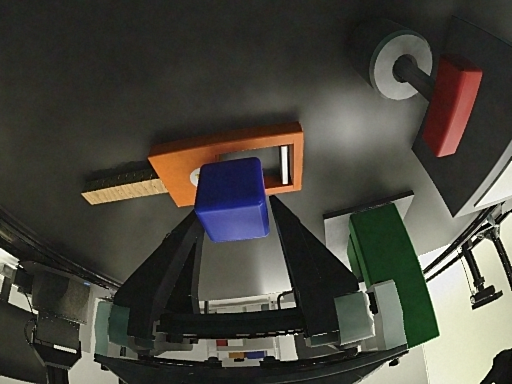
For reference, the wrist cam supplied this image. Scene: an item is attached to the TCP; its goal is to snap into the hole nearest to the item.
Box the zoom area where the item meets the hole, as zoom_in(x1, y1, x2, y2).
zoom_in(100, 60, 300, 260)
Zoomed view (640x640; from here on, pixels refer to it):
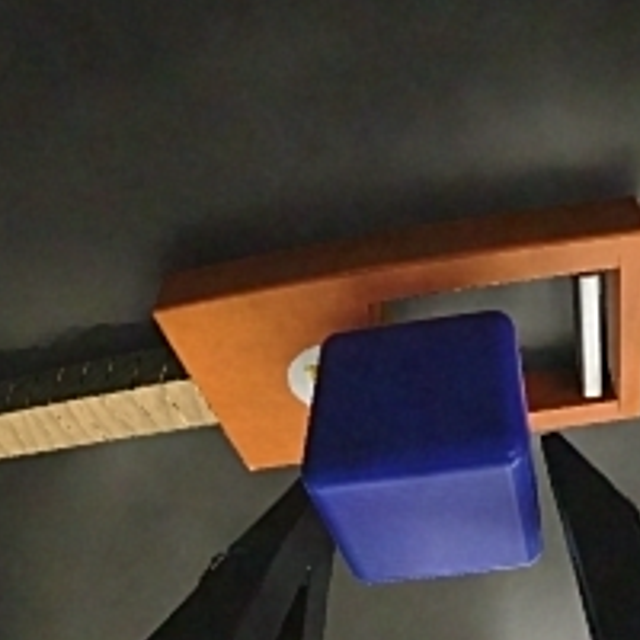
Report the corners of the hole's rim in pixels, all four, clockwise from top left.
[366, 304], [619, 268], [618, 400], [408, 429]
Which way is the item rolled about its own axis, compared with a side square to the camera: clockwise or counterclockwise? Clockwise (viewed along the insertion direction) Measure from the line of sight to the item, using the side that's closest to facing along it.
Counterclockwise
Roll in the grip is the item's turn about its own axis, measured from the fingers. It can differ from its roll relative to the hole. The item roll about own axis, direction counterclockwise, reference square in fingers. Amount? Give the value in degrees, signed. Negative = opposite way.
-1
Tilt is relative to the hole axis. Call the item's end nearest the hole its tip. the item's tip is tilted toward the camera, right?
no
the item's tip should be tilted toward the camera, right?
yes
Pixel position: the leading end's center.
[430, 380]
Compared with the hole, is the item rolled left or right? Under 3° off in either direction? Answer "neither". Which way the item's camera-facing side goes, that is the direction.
neither
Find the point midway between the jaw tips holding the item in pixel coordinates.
[432, 456]
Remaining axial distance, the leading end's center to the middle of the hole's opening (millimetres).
9 mm
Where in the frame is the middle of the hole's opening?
[503, 355]
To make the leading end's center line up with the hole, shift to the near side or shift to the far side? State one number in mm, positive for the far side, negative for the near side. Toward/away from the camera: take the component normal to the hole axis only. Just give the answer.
3
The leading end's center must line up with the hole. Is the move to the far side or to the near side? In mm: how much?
3 mm to the far side
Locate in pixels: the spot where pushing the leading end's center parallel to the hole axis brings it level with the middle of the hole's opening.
[429, 351]
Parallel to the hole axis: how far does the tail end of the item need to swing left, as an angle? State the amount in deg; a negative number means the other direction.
-1
